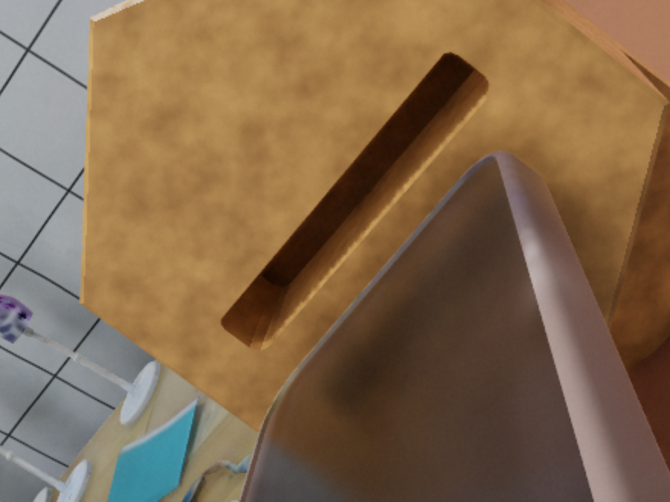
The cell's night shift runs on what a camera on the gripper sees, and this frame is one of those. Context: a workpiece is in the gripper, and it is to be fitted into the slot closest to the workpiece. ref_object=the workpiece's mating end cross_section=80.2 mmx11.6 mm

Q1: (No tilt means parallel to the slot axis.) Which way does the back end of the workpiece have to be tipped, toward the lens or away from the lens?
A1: Away from the lens
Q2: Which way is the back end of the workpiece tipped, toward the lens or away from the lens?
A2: Toward the lens
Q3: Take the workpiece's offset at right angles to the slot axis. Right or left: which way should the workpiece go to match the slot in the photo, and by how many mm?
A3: Left, 13 mm
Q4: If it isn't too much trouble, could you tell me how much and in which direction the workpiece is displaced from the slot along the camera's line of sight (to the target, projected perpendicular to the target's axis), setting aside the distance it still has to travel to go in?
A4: 14 mm away from the camera
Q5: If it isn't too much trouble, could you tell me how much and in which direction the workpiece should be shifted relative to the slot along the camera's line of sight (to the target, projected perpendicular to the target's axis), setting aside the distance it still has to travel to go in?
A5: 14 mm toward the camera
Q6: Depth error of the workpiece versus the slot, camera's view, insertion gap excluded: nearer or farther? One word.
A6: farther
